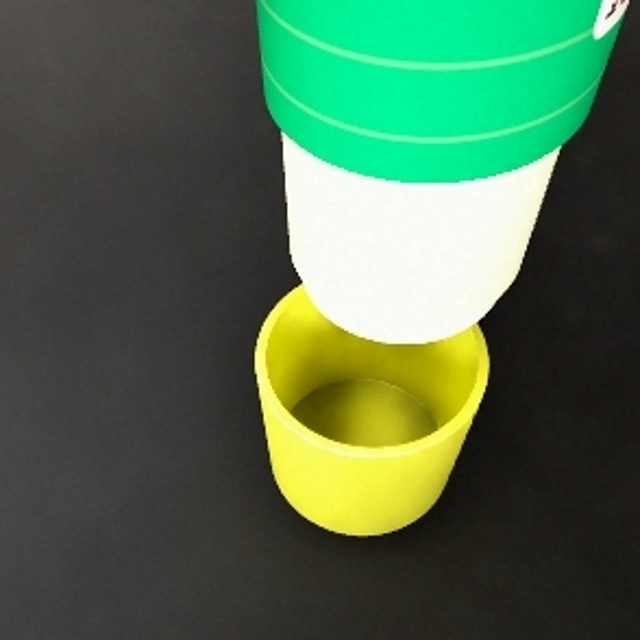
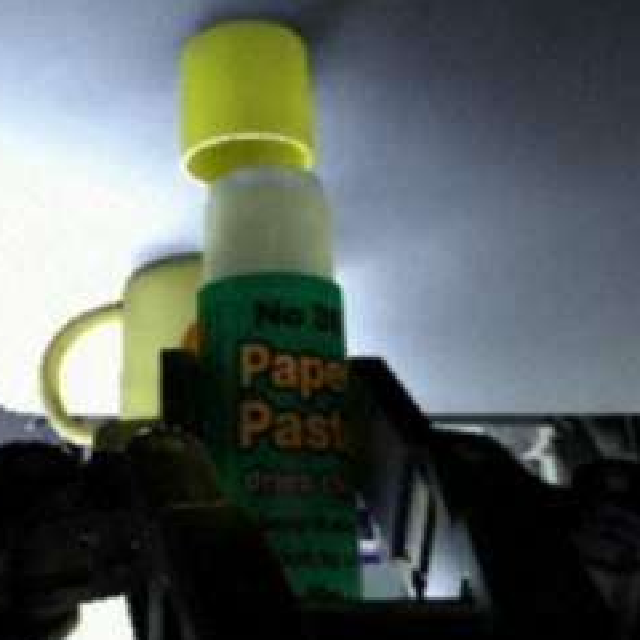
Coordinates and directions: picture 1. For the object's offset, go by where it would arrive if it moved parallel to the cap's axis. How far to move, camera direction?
7 mm toward the camera.
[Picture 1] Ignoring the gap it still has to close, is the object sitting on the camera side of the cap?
No
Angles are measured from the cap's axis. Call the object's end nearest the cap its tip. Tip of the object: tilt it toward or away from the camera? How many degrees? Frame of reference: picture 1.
Away, 2°
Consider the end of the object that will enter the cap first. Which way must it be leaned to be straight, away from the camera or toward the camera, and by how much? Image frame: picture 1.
Away from the camera, 2°
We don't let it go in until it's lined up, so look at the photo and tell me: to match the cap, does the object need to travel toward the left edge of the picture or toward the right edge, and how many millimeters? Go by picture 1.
Toward the left edge, 2 mm
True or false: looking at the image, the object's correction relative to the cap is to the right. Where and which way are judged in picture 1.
False
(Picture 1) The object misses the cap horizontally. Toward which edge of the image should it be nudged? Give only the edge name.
left
